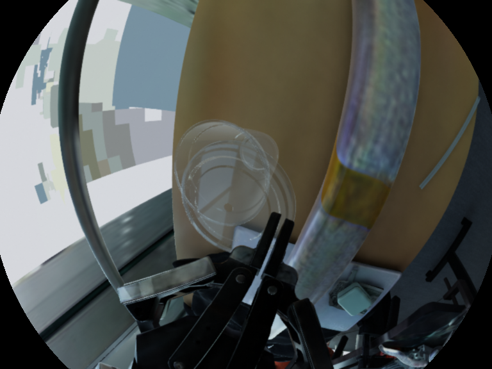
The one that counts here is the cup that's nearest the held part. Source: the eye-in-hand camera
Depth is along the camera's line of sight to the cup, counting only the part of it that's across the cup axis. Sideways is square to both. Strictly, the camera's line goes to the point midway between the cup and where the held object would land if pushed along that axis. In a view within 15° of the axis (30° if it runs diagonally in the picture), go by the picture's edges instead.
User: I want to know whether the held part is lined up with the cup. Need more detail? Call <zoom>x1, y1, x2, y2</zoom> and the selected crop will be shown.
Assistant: <zoom>110, 60, 380, 330</zoom>
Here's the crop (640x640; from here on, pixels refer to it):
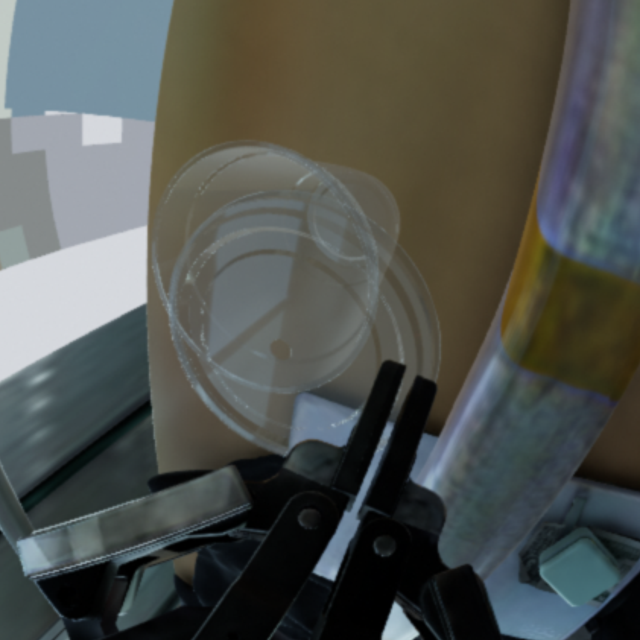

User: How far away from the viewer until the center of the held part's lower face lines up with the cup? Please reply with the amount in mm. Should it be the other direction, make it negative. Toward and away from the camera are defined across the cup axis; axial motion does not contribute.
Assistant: 3.8

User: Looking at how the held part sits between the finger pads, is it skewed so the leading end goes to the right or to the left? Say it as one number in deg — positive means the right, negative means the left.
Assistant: 0

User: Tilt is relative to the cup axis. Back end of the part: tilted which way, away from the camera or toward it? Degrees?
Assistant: Toward the camera, 2°

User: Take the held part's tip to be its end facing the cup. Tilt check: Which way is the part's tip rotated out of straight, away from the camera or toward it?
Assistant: The tip is rotated 2° away from the camera.

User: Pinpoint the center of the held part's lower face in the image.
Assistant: [291, 339]

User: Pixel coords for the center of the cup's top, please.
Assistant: [246, 276]

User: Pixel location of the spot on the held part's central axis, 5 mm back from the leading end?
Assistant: [284, 346]

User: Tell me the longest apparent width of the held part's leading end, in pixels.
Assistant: 288 px

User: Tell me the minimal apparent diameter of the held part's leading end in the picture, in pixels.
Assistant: 239 px

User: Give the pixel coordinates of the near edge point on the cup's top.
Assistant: [347, 196]

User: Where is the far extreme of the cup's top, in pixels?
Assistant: [179, 333]

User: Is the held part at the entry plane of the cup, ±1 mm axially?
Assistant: no

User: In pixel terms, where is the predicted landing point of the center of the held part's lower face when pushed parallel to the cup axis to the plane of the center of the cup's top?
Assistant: [298, 332]

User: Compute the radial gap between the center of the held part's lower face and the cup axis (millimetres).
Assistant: 25.6 mm
